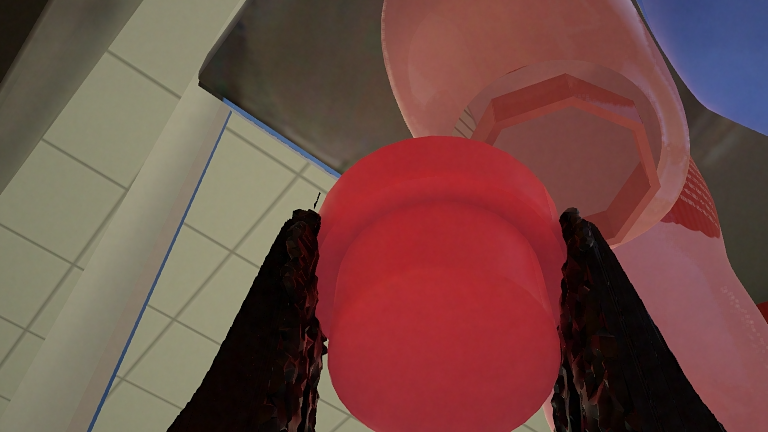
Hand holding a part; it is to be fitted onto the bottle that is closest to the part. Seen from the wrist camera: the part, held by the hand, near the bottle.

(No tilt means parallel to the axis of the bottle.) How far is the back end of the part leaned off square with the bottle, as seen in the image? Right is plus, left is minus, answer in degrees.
1.7°

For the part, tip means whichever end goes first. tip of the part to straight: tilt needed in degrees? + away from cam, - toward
-6.5°

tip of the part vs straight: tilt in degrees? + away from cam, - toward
+6.5°

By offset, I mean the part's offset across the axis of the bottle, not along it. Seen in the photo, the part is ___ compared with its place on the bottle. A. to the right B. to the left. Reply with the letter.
B

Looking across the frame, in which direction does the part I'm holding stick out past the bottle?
To the left.
